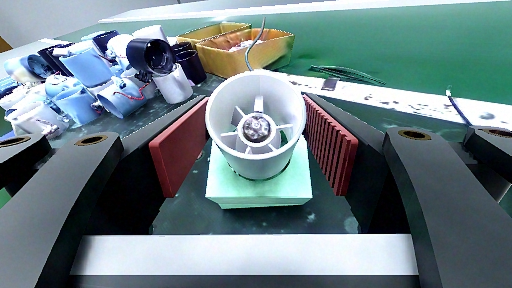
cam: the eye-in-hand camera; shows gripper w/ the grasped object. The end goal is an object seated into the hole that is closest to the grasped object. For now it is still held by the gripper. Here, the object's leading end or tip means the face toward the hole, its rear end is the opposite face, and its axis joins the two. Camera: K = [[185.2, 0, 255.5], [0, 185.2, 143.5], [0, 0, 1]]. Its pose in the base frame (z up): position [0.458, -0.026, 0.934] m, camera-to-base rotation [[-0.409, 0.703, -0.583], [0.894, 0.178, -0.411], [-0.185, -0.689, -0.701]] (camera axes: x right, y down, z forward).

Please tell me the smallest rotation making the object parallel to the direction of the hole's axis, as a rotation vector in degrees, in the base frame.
[3, -2, 0]

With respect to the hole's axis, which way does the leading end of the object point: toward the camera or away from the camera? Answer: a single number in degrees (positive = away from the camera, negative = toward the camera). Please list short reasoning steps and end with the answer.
Leading end at [257, 146]
50 mm back along its center line: [255, 115]
If it were straight, that would be at [253, 111]
The difference has a component of 3.9 px toward the camera
At about 1.43 px/mm, that's 3.9 / 1.43 = 2.7 mm
Its rear end leans asin(2.7 / 50) = 3° that way, so its leading end points away from the camera
So: +3

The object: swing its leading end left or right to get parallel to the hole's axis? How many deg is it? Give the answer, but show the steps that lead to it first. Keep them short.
Leading end at [257, 146]
50 mm back along its center line: [255, 115]
If it were straight, that would be at [253, 111]
The difference has a component of 1.8 px right
At about 1.7 px/mm, that's 1.8 / 1.7 = 1.1 mm
Its rear end leans asin(1.1 / 50) = 1° that way, so its leading end points left
So: 1 degree right

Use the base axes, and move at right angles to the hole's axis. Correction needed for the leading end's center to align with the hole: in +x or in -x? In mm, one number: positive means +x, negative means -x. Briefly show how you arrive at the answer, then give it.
Move right ≈ 0.6 mm, along [-0.48, 0.87, -0.10]
Move away from the camera ≈ -0.4 mm, along [-0.84, -0.42, 0.34]
x: 0.6 × -0.48 + -0.4 × -0.84 = 0.0 mm
So: 0.0

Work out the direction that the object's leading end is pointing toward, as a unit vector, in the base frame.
[-0.29, -0.29, -0.91]

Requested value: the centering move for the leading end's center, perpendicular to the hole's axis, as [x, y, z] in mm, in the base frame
[0.1, 0.7, -0.2]

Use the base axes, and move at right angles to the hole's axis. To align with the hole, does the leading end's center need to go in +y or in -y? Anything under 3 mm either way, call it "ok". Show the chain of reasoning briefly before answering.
Move right ≈ 0.6 mm, along [-0.48, 0.87, -0.10]
Move away from the camera ≈ -0.4 mm, along [-0.84, -0.42, 0.34]
y: 0.6 × 0.87 + -0.4 × -0.42 = 0.7 mm
So: ok

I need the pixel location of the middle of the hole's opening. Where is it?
[258, 148]

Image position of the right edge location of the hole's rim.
[292, 144]

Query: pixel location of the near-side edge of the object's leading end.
[261, 179]

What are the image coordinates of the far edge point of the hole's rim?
[255, 119]

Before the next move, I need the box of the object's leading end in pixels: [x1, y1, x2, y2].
[224, 116, 291, 179]

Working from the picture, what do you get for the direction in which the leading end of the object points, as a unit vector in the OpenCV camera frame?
[0.03, 0.37, 0.93]

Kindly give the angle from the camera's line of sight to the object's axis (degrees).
21

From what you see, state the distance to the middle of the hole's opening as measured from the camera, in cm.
15.8 cm

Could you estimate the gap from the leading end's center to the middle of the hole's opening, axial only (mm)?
3.5

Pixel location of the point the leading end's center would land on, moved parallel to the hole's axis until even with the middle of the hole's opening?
[257, 147]
